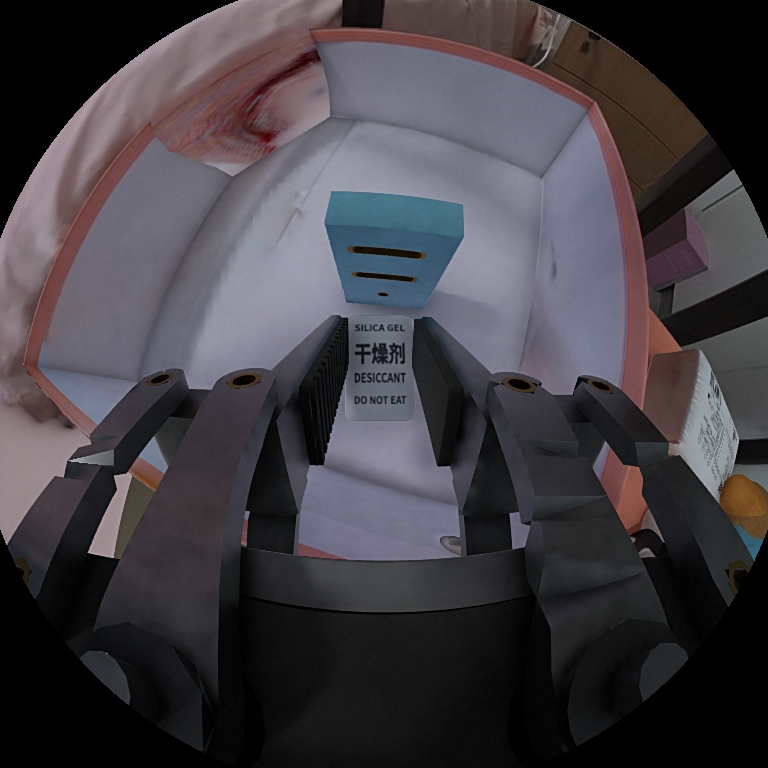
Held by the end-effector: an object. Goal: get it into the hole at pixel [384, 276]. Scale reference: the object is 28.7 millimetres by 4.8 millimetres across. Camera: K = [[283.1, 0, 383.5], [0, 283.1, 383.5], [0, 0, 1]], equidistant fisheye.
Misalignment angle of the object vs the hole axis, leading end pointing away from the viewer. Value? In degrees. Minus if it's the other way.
4

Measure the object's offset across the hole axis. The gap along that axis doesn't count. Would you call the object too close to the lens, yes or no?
Yes

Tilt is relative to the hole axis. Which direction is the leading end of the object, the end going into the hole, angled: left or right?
left

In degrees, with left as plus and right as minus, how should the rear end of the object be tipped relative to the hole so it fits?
+5°

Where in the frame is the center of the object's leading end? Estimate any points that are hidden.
(379, 315)

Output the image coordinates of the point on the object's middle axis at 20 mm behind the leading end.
(380, 360)

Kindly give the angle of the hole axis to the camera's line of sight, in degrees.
66

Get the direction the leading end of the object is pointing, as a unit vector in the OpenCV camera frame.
[-0.01, -0.99, 0.12]

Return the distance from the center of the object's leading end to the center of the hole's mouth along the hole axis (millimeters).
26.0

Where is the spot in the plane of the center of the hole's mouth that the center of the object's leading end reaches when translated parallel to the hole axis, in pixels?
(385, 261)

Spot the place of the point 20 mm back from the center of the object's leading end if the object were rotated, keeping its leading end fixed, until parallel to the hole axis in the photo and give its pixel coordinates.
(375, 360)
